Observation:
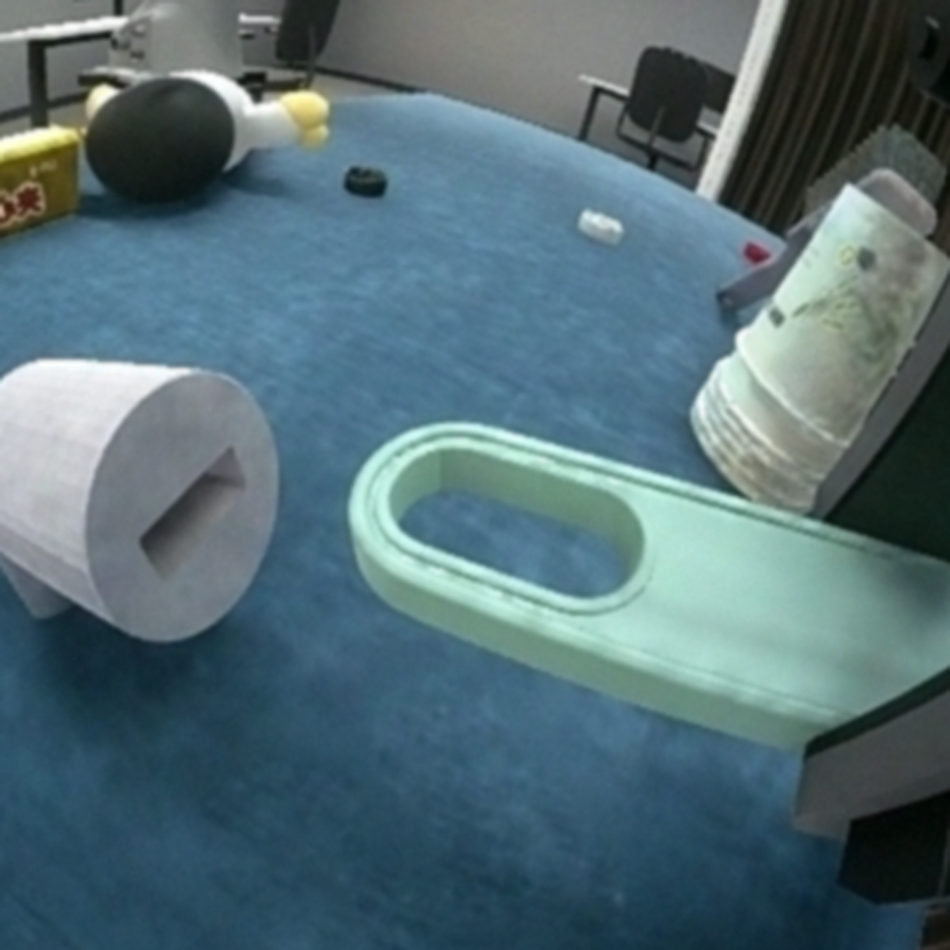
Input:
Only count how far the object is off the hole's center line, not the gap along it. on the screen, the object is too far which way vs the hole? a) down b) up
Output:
b

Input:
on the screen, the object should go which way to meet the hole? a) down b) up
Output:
a

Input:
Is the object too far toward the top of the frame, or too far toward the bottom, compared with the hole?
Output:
Too far toward the top

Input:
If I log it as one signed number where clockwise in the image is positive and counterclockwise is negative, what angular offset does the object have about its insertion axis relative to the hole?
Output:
-6°

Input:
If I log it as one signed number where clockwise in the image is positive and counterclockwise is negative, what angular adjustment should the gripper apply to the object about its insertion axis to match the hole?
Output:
6°

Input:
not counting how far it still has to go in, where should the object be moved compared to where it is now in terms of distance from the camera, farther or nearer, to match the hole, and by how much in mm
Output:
farther, 9.7 mm

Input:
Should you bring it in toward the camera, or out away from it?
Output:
Out away from it

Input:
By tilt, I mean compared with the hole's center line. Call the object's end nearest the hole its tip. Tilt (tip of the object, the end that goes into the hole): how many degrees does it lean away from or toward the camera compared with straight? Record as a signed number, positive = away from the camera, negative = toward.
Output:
-2°

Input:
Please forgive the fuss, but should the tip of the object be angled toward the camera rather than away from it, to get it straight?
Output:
No

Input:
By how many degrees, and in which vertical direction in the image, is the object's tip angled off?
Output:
9° up

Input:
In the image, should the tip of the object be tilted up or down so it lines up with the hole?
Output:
down

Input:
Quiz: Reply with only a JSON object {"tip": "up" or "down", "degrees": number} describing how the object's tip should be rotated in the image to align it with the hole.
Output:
{"tip": "down", "degrees": 9}
